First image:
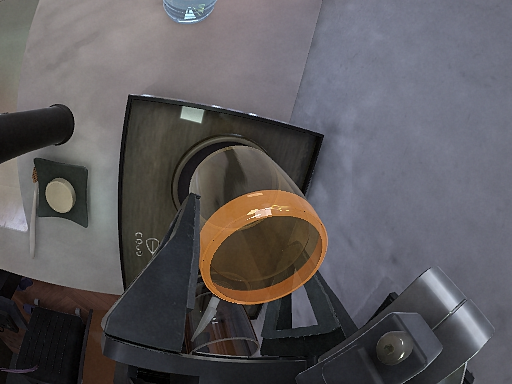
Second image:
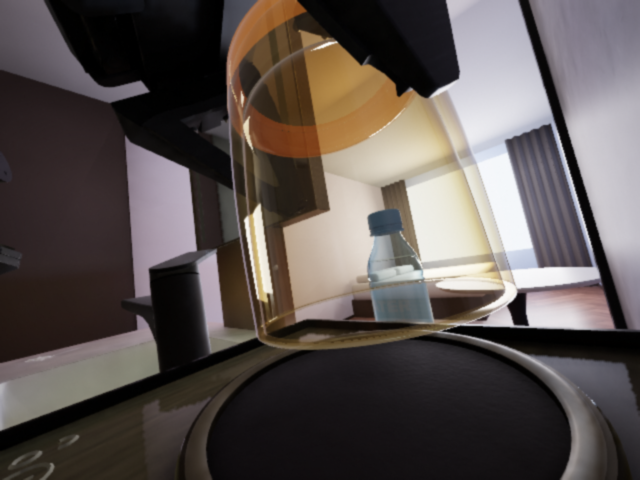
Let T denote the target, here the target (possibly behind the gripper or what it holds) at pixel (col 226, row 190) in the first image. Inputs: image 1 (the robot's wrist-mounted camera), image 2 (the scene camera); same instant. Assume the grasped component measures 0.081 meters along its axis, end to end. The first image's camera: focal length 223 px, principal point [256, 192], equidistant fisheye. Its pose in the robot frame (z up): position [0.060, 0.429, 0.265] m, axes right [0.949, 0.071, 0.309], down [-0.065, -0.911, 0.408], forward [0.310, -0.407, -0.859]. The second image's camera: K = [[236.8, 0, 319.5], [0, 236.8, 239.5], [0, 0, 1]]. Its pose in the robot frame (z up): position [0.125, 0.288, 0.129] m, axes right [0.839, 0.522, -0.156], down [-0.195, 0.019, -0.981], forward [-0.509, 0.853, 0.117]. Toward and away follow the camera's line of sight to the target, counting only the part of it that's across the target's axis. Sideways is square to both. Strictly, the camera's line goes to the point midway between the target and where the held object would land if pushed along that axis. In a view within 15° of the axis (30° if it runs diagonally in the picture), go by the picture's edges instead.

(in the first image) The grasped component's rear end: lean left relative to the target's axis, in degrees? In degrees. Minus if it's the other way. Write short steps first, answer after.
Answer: Leading end at [236, 191]
50 mm back along its center line: [253, 229]
If it were straight, that would be at [257, 227]
The difference has a component of 4.7 px left
At about 1.75 px/mm, that's 4.7 / 1.75 = 2.7 mm
Its rear end leans asin(2.7 / 50) = 3° that way, so its leading end points right
Answer: 3

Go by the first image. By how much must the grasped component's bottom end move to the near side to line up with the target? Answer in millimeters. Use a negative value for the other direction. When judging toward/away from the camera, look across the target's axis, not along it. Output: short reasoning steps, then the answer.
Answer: The first image: leading end at [236, 191], target at [226, 190]
The second image: leading end at [373, 305], target at [364, 376]
Let g be the gap along the axis, d the offset away from the first image's camera, and s the offset to the right in the first image
s ≈ 6.6 mm
In the first image it looks 4.1 mm out along the axis: 0.45 g + 0.89 d - 0.04 s = 4.1
In the second image it looks 18.9 mm out along the axis: 0.91 g - 0.41 d + 0.01 s = 18.9
Solving: g = 18.7 mm, d = -4.5 mm
Answer: -4.5

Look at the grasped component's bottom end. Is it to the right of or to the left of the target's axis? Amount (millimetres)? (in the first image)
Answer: 6.6 mm right
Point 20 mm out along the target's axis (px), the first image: [231, 200]
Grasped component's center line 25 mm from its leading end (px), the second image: [355, 228]
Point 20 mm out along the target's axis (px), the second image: [352, 306]
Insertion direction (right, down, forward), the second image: [0.16, 0.98, -0.12]
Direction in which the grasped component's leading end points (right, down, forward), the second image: [0.21, 0.97, -0.12]
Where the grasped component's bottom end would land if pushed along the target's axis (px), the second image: [384, 367]
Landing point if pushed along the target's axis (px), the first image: [231, 182]

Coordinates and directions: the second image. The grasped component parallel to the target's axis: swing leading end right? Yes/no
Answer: No

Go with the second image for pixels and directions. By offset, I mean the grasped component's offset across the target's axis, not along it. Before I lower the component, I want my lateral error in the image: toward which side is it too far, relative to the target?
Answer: The right.
